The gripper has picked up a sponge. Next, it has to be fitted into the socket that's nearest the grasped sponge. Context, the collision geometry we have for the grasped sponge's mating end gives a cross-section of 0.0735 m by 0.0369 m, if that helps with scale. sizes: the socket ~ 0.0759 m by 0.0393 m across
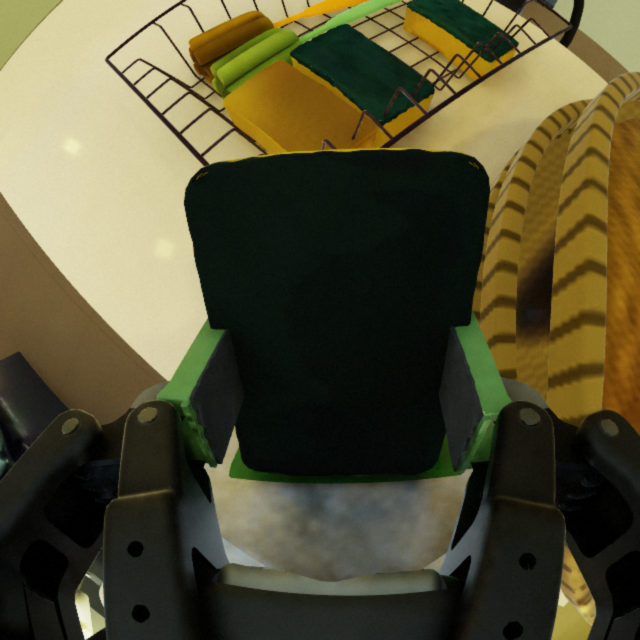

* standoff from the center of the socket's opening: 2.9 mm
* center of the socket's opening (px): (346, 445)
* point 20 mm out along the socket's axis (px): (346, 405)

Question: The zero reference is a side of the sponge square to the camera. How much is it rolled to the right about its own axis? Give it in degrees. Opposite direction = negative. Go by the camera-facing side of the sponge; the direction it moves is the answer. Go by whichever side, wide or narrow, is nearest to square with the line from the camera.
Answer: -1
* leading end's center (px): (340, 443)
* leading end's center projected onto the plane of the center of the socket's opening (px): (340, 449)
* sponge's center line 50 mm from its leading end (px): (339, 339)

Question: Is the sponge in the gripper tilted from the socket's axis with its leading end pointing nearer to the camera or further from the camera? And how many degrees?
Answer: further, 12°

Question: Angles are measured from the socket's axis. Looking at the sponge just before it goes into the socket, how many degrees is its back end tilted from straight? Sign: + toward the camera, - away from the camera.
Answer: +12°

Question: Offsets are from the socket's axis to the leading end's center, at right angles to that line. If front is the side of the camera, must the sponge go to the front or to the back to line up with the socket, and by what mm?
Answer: To the back, 2.9 mm.

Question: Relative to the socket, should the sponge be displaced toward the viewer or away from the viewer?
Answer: Away from the viewer

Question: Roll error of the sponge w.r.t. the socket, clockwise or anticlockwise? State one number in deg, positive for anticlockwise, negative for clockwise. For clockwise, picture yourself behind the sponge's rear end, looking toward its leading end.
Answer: -1
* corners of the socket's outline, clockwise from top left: (266, 420), (423, 417), (445, 469), (247, 473)
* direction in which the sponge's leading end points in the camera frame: [0.05, 0.89, 0.46]
